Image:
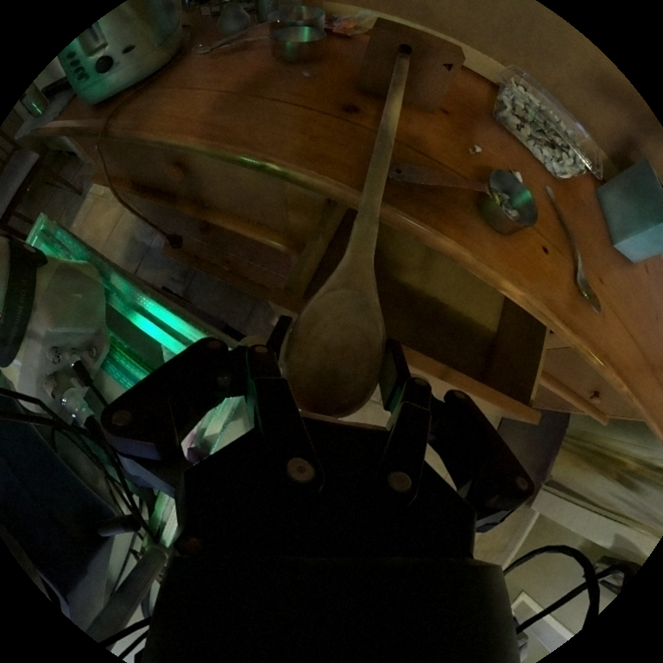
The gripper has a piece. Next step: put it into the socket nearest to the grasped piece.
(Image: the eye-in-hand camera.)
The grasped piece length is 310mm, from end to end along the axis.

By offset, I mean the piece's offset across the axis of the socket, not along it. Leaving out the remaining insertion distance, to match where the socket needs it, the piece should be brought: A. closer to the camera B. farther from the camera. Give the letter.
A
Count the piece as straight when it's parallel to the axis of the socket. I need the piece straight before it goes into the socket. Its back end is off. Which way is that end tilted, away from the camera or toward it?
Away from the camera.
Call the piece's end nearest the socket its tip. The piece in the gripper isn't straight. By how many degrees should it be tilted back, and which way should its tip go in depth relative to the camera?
8°, tip away from the camera
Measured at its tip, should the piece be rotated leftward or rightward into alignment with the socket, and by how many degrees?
Leftward, 2°
